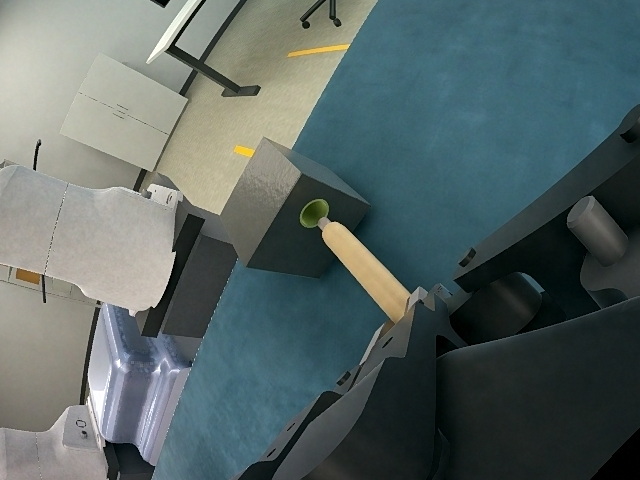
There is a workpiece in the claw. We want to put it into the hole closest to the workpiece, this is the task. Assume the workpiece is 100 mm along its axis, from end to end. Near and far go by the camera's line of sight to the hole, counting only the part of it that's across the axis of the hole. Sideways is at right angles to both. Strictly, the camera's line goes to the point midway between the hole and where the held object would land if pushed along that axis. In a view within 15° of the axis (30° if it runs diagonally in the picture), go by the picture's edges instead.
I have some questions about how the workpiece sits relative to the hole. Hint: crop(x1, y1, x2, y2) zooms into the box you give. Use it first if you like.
crop(290, 170, 400, 280)
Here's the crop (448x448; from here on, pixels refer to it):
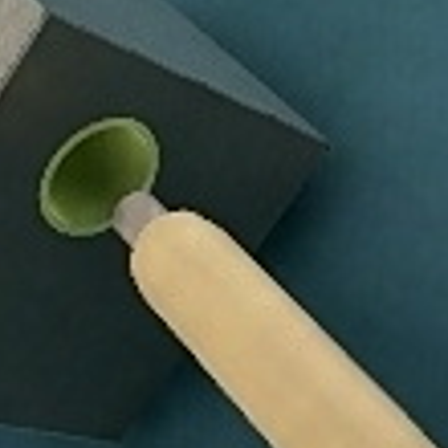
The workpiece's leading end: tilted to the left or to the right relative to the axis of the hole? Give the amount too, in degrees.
Left, 1°
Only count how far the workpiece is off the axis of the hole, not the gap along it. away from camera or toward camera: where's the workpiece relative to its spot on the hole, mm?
toward camera, 2 mm
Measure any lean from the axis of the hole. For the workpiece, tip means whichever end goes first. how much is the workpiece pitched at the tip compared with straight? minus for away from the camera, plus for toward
+4°
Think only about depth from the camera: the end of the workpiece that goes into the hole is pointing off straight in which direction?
Toward the camera
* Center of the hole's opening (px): (100, 178)
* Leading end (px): (129, 207)
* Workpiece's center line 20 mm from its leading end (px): (221, 307)
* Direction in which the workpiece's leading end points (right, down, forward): [-0.53, -0.61, 0.59]
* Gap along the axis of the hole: 0.009 m
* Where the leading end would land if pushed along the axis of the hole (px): (93, 167)
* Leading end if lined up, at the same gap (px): (136, 218)
